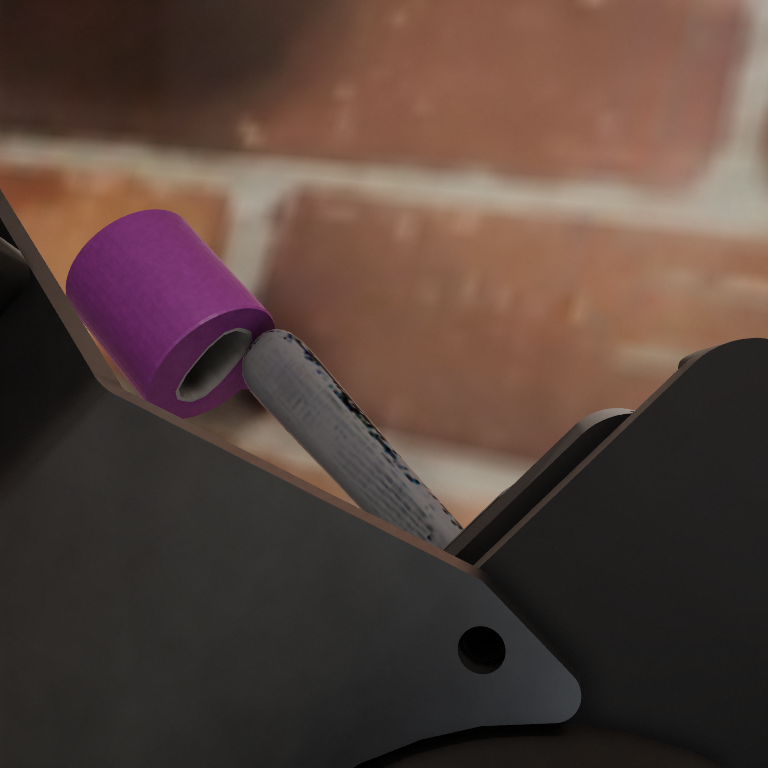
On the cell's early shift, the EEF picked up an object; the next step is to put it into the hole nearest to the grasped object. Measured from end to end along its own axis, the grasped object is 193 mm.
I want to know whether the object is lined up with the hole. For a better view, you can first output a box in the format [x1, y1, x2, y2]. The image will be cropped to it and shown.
[170, 200, 500, 530]
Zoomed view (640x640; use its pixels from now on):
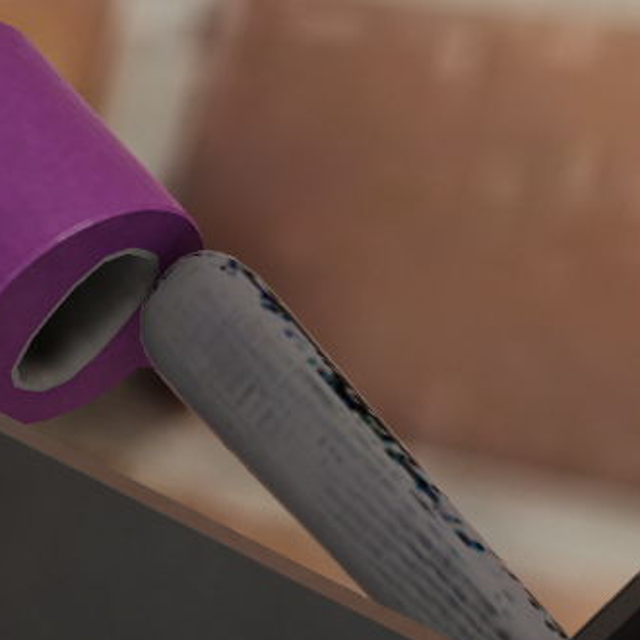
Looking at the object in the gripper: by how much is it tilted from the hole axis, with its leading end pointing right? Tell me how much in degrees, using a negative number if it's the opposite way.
0
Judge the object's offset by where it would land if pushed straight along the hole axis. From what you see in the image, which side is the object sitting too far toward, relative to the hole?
The right
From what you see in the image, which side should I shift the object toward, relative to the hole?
The left
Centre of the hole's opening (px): (86, 321)
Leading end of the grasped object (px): (169, 281)
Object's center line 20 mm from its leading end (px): (280, 405)
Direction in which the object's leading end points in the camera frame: [-0.64, -0.67, 0.39]
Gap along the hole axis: 1.8 mm
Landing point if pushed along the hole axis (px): (160, 270)
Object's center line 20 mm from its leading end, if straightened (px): (279, 406)
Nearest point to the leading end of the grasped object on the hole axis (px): (95, 332)
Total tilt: 1°
